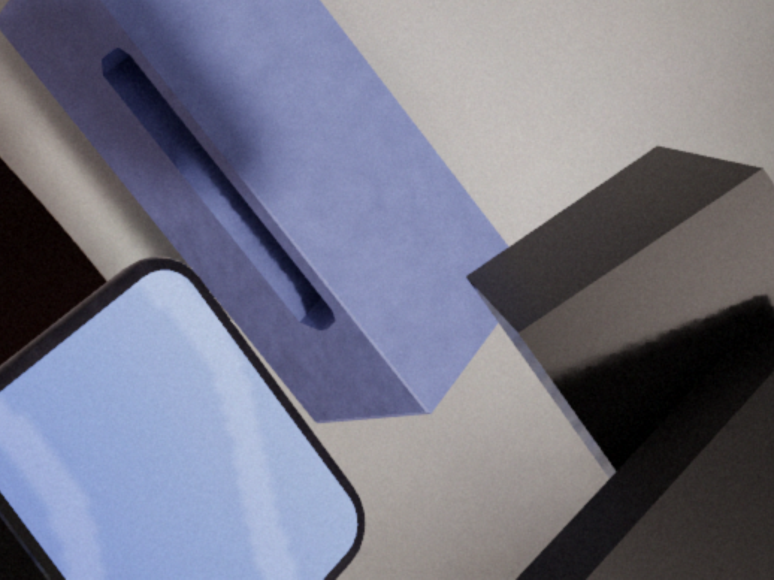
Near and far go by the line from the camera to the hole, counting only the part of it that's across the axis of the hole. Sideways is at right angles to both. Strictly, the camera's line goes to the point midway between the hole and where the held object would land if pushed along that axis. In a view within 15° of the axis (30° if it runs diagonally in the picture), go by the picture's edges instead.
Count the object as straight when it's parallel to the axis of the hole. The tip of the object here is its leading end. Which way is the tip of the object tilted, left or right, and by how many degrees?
Right, 4.6 degrees
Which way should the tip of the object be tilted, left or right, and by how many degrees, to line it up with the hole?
Left, 4.6 degrees
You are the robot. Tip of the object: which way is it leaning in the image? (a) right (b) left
a
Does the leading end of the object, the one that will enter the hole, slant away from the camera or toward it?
toward
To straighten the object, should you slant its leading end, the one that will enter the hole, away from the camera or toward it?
away
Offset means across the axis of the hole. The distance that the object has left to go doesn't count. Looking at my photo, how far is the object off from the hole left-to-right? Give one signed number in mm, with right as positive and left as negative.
+35 mm
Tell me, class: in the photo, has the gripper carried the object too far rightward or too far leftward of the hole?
It has carried it too far rightward.
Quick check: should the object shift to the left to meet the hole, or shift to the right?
It should shift to the left.
